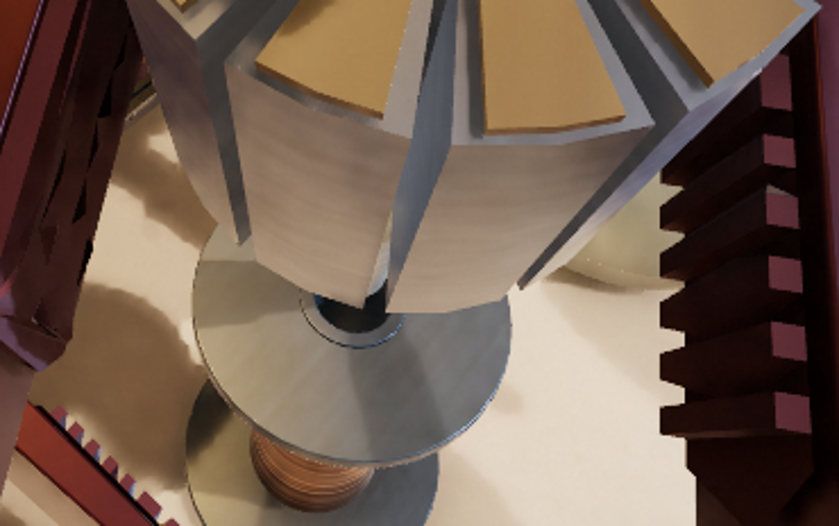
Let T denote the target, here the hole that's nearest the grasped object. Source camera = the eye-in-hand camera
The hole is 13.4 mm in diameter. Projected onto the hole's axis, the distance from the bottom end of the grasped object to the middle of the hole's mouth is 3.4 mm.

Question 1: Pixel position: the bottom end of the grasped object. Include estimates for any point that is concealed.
(358, 268)

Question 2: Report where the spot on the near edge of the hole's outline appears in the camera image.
(344, 330)

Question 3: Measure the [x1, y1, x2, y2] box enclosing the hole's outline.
[314, 260, 393, 332]

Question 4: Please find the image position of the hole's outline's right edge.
(392, 306)

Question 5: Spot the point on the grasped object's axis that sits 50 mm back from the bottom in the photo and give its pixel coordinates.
(379, 172)

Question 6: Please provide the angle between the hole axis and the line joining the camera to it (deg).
32°

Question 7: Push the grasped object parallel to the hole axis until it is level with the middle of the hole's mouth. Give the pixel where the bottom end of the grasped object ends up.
(355, 279)

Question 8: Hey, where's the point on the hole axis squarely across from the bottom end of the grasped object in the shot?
(356, 284)

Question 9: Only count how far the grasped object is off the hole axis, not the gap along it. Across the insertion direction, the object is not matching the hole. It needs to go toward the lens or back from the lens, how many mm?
Toward the lens, 3 mm.

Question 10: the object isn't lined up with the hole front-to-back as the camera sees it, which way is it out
back, away from the camera

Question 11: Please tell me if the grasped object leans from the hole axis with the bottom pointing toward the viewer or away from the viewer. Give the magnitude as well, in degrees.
Away, 19°

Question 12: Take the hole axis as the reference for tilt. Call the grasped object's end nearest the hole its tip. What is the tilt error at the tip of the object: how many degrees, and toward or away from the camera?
19° away from the camera

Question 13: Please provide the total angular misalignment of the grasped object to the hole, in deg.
19°
